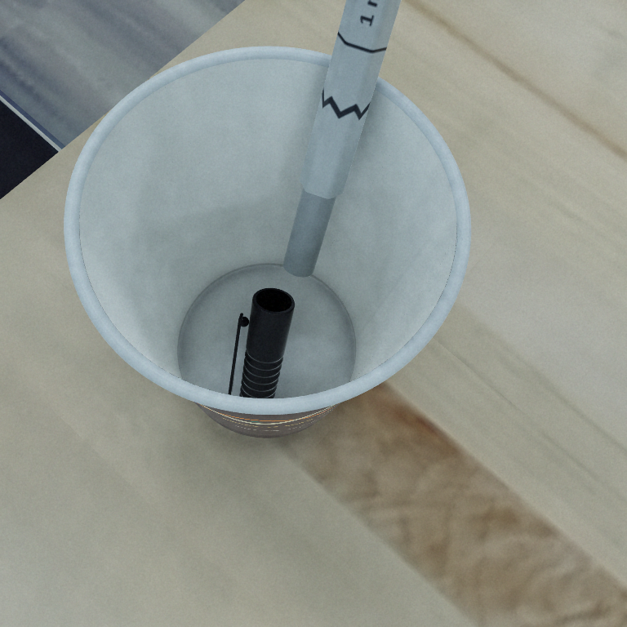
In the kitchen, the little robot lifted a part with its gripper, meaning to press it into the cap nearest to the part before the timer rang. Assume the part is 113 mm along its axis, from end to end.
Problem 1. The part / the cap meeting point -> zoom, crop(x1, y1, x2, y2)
crop(170, 140, 360, 330)
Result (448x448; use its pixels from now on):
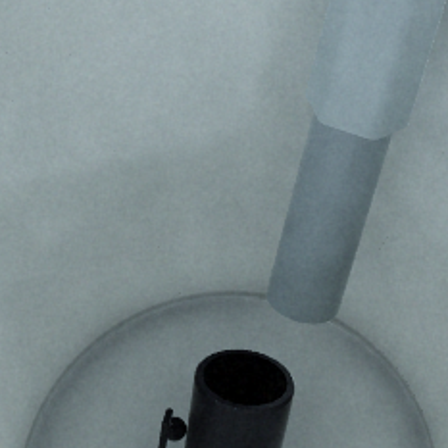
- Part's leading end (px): (303,299)
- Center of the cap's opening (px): (245,378)
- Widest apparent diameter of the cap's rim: 85 px
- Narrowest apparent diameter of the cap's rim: 51 px
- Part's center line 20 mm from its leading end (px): (342,160)
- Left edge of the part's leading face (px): (266,290)
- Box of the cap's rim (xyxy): [203, 353, 286, 405]
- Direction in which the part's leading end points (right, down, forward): [-0.23, 0.73, 0.65]
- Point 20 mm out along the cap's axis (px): (269,241)
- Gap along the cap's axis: 11 mm
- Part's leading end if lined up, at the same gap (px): (258,302)
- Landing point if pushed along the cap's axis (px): (288,375)
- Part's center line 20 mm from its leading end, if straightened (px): (331,152)
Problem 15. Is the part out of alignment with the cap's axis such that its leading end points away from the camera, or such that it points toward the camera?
Away
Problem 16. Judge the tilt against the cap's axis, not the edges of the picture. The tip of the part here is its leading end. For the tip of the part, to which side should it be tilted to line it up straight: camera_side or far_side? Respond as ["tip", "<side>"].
["tip", "camera_side"]
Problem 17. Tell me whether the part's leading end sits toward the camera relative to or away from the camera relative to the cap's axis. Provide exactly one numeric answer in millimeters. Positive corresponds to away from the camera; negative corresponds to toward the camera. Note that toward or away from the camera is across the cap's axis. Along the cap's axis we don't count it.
2
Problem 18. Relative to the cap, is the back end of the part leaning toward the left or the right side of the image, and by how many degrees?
Toward the right side, 4 degrees
